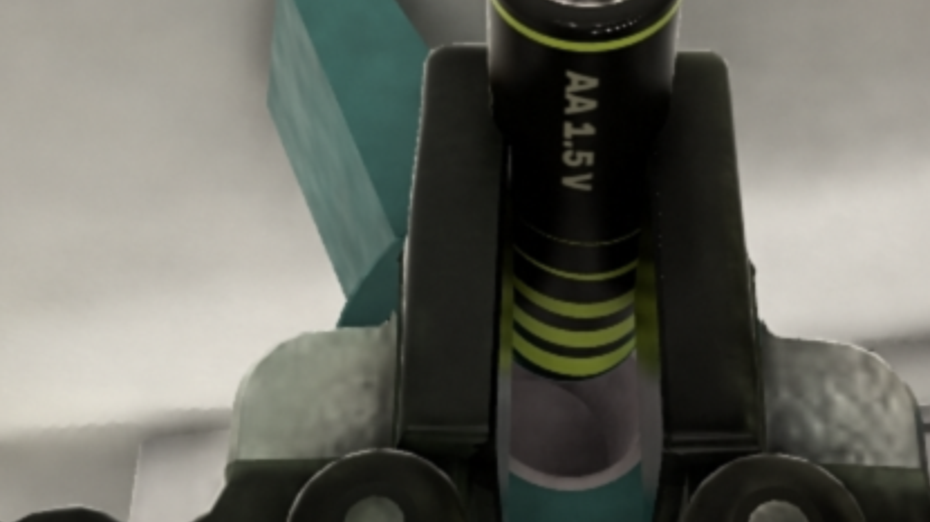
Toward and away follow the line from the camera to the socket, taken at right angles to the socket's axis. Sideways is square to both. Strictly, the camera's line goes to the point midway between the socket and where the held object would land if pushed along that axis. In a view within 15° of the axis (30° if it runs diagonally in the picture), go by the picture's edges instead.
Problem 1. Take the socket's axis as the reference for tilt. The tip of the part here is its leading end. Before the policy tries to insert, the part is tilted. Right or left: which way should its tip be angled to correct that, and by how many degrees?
Left, 13 degrees
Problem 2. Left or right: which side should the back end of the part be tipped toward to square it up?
Right
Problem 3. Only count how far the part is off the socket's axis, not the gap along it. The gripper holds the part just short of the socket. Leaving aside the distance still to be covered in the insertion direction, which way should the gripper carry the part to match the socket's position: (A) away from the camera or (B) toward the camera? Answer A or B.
A
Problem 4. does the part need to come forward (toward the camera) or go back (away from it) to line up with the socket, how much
back, 1 mm
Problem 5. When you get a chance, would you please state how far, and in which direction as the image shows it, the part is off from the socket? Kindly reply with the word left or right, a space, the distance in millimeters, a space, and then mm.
left 3 mm
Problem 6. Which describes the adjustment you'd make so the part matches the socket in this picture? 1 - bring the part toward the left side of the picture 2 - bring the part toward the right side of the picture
2
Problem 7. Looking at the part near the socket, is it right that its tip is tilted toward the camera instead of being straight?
Yes
